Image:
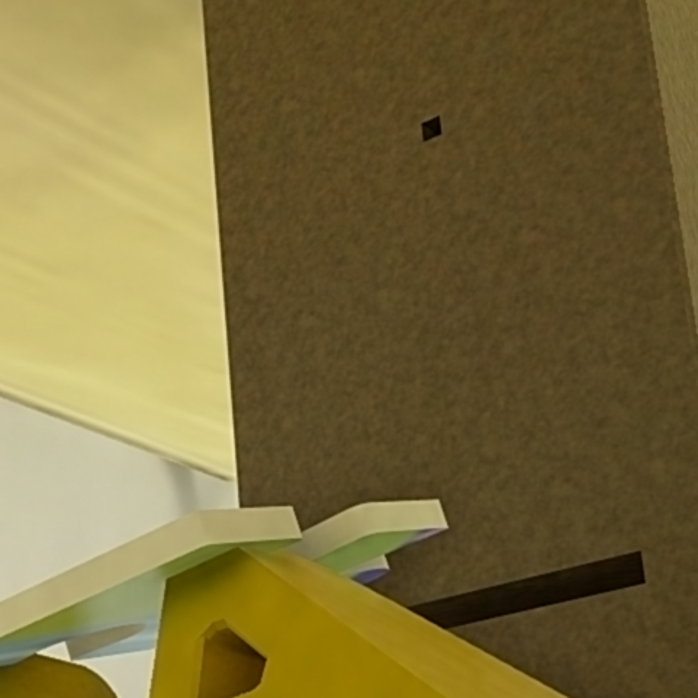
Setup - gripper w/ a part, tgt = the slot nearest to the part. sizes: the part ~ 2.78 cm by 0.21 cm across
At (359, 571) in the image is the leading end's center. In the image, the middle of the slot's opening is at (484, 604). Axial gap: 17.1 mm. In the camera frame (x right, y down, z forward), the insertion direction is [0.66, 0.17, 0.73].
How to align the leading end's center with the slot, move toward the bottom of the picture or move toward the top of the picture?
up

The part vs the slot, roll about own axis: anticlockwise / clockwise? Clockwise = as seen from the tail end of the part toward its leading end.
anticlockwise

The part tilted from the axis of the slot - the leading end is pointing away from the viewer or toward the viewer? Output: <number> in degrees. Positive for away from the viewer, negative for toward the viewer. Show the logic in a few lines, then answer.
Leading end at (359, 571)
30 mm back along its center line: (126, 596)
If it were straight, that would be at (112, 488)
The difference has a component of 38.9 px toward the viewer
At about 11.15 px/mm, that's 38.9 / 11.15 = 3.5 mm
Its tail end leans asin(3.5 / 30) = 7° that way, so its leading end points away from the viewer
Answer: 7

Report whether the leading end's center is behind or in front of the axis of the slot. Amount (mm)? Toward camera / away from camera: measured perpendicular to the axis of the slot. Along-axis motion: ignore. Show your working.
Leading end at (359, 571), slot at (484, 604)
Gap along the axis ≈ 17.1 mm
Pushed straight in, it lands at (467, 608)
Its miss has a component of 14.9 px away from the viewer
Scale that way ≈ 10.19 px/mm
Offset = 14.9 / 10.19 = 1.5 mm
Answer: behind, 1.5 mm

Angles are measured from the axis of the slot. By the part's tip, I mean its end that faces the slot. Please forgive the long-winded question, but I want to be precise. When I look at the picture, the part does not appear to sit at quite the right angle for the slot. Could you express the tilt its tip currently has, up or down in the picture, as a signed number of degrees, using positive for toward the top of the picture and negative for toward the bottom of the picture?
+12°

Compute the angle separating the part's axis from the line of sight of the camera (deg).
30 deg

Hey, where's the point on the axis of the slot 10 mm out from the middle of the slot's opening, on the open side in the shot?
(424, 583)

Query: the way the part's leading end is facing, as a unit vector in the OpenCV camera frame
[0.63, -0.07, 0.77]
